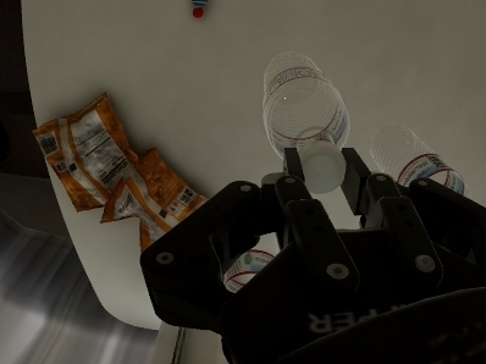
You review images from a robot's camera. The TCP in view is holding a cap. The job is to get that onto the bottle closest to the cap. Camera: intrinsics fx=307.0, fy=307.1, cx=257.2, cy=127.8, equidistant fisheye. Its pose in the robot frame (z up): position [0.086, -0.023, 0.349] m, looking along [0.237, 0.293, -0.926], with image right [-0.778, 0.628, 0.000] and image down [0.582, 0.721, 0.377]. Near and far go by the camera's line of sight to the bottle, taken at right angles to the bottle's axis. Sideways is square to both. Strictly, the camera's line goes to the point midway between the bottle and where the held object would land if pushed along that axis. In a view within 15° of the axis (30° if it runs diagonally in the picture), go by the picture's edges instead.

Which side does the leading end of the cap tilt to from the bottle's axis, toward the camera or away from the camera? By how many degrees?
Away, 3 deg

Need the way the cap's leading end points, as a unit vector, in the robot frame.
[0.03, 0.05, -1.00]

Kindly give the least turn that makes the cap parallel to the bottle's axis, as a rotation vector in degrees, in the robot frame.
[-3, 2, 0]

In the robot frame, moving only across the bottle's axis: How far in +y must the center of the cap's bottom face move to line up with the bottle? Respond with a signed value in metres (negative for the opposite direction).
-0.0003

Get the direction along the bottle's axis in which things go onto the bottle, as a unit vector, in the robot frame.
[0.00, 0.00, -1.00]

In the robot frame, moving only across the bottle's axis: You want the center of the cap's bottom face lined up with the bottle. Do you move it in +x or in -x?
-x
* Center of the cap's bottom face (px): (318, 163)
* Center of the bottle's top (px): (318, 155)
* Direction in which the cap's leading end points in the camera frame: [0.01, -0.33, 0.94]
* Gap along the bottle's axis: 0.0077 m
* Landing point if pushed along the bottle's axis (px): (316, 157)
